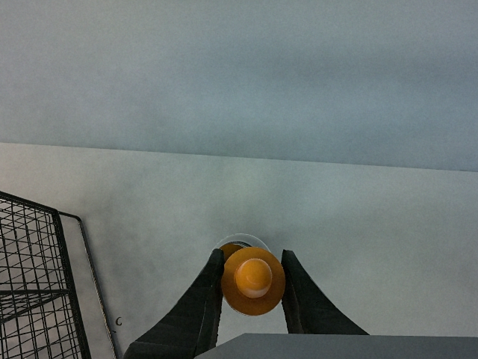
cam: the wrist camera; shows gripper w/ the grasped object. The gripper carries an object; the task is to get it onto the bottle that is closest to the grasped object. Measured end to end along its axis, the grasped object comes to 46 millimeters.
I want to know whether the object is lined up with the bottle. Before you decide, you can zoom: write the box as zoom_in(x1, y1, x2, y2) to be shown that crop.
zoom_in(210, 229, 340, 359)
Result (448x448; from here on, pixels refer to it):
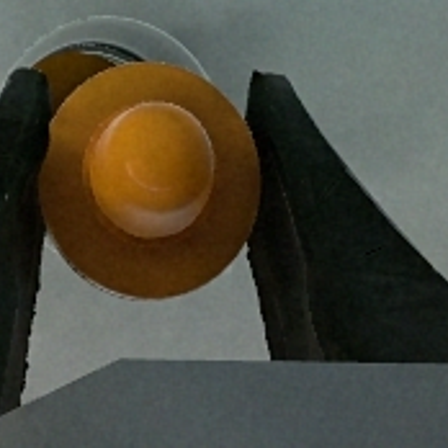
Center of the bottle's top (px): [73, 130]
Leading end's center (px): [144, 184]
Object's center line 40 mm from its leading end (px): [160, 161]
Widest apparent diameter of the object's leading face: 224 px
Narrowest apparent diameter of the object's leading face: 207 px
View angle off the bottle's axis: 6°
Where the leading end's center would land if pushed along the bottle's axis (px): [145, 182]
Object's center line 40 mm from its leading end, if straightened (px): [130, 198]
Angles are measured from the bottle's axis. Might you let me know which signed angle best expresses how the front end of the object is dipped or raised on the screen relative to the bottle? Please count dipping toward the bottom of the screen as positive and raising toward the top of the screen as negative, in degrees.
+6°
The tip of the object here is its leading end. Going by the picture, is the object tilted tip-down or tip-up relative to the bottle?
tip-down
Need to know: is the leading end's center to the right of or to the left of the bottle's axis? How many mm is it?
Right, 12 mm
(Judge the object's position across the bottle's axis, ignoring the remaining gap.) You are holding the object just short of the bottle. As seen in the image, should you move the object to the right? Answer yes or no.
No
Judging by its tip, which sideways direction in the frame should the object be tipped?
Right
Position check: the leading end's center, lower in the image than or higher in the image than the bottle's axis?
Lower
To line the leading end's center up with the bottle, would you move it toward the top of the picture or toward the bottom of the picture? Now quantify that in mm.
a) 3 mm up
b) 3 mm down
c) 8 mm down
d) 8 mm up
d
